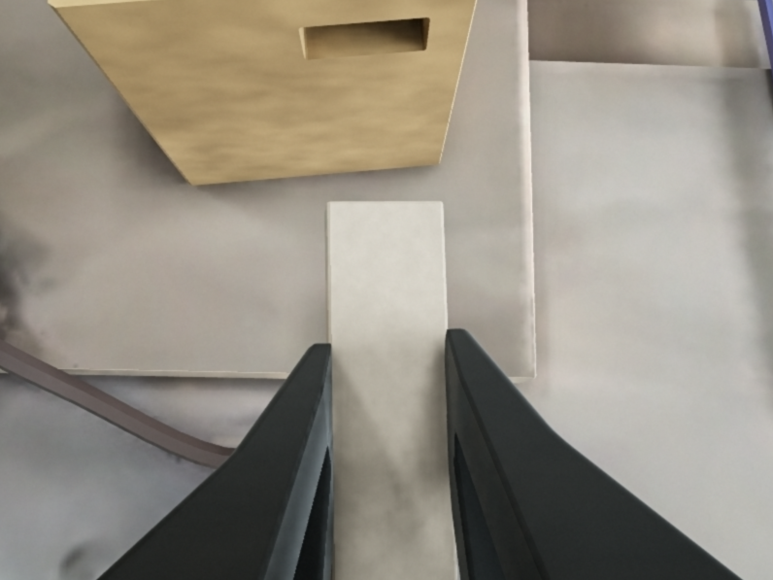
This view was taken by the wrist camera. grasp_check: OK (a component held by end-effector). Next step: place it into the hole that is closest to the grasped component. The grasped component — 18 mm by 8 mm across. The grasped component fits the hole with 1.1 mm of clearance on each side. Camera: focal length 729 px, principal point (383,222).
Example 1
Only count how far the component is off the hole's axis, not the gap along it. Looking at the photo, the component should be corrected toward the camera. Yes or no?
Yes
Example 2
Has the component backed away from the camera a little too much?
Yes
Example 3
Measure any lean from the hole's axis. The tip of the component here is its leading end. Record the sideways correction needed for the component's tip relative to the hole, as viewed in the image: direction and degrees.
Left, 4.0°
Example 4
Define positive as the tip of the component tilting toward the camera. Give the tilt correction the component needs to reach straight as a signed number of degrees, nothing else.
-6.7
